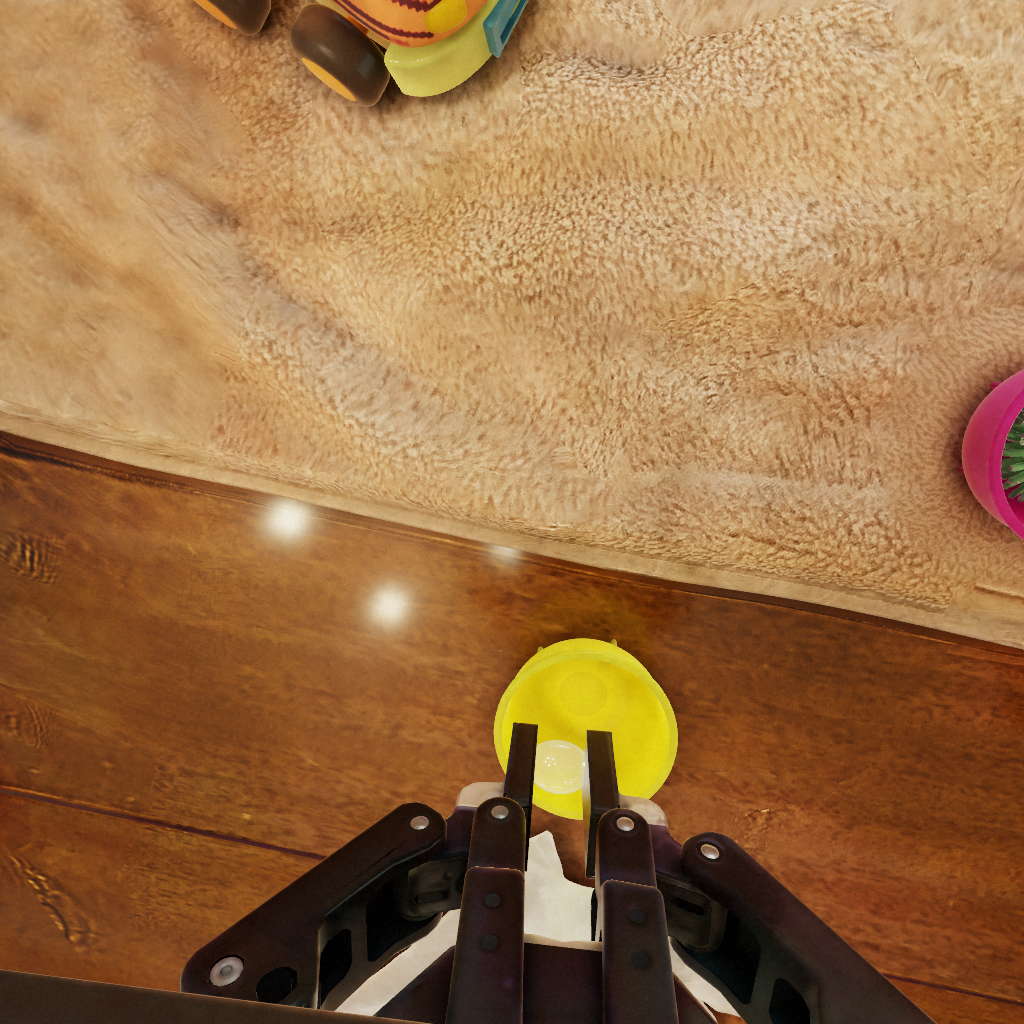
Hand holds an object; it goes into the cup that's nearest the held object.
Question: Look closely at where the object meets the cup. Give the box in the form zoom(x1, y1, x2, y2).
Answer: zoom(250, 584, 690, 1024)
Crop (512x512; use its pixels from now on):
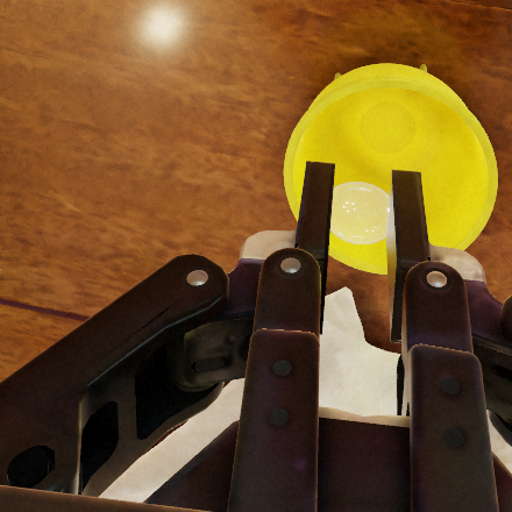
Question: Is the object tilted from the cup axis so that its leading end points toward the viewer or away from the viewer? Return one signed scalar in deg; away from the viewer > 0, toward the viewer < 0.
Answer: -14
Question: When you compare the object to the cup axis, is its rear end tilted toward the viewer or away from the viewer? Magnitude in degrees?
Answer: Away, 14°
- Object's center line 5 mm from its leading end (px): (359, 219)
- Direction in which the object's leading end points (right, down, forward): [0.09, -0.41, 0.91]
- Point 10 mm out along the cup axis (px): (389, 199)
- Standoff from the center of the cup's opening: 13.6 mm
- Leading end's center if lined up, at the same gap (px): (390, 206)
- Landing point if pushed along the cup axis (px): (360, 178)
